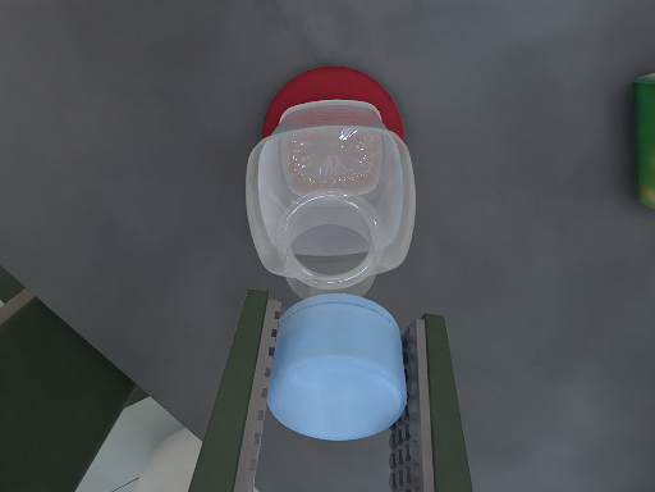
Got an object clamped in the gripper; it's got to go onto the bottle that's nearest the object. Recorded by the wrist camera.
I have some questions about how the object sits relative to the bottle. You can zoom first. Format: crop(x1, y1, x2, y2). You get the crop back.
crop(160, 170, 460, 470)
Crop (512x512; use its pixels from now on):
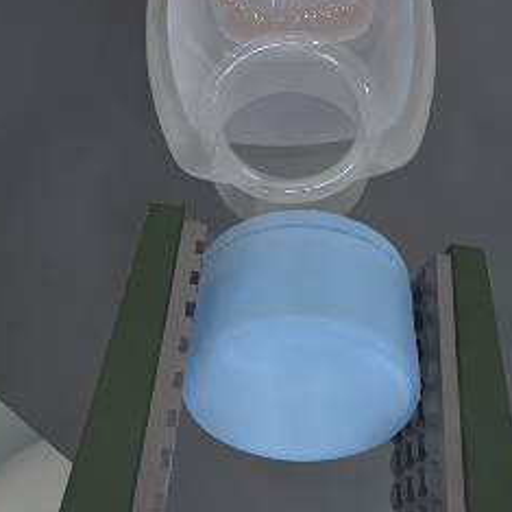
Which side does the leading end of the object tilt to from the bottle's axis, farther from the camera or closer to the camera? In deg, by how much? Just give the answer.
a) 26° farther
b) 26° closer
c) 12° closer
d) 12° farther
c
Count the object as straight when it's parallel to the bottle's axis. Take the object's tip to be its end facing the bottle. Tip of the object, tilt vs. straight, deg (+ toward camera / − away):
12°
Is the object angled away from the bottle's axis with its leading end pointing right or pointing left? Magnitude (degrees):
1° right
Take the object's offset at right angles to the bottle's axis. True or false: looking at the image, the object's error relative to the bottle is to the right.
True
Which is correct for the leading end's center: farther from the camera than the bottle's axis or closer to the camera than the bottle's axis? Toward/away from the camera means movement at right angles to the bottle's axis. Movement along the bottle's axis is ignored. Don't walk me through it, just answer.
farther
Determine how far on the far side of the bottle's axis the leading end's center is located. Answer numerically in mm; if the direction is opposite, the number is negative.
13.2
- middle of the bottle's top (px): (290, 122)
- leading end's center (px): (301, 286)
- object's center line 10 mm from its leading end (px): (300, 343)
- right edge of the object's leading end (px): (408, 288)
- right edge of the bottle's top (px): (385, 122)
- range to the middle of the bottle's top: 13.0 cm
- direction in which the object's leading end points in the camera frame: [0.03, -0.60, 0.80]
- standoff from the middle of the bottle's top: 30.3 mm
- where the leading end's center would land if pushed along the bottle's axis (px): (300, 187)
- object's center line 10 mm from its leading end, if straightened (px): (302, 331)
